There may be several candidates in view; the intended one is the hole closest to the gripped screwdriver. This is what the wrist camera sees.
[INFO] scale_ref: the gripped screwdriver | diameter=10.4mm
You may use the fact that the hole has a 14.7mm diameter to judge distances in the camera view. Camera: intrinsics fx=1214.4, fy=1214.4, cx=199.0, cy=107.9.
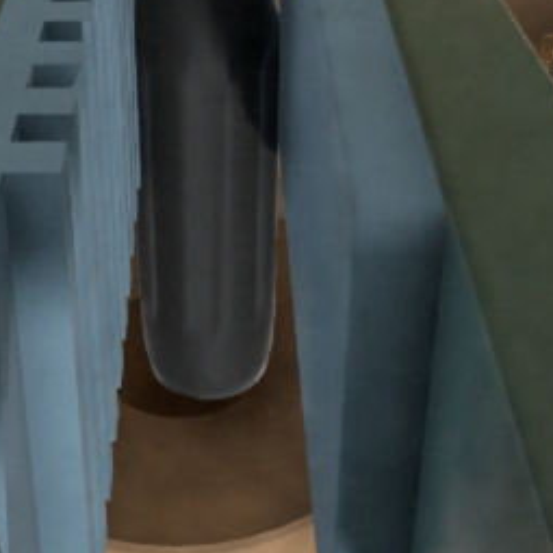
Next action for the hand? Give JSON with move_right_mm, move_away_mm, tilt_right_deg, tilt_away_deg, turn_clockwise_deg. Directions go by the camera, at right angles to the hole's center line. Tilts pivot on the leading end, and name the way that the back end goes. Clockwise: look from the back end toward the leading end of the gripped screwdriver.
{"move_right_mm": -2.2, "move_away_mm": 4.5, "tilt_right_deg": 0, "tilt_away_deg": -4, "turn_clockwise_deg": 0}
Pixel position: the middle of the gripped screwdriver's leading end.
[209, 367]
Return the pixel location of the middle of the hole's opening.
[181, 348]
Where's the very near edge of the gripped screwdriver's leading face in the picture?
[210, 410]
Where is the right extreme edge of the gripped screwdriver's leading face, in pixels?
[267, 365]
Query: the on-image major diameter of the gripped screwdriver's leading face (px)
117 px
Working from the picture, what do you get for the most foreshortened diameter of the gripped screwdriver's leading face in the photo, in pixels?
82 px
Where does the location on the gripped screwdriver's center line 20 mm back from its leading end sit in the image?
[205, 159]
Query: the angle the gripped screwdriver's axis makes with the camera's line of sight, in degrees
46.6°
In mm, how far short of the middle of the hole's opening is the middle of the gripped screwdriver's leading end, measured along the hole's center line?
2.5 mm
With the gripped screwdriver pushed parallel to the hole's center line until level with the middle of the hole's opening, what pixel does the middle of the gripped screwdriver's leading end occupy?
[209, 388]
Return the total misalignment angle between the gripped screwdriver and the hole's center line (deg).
3.7°
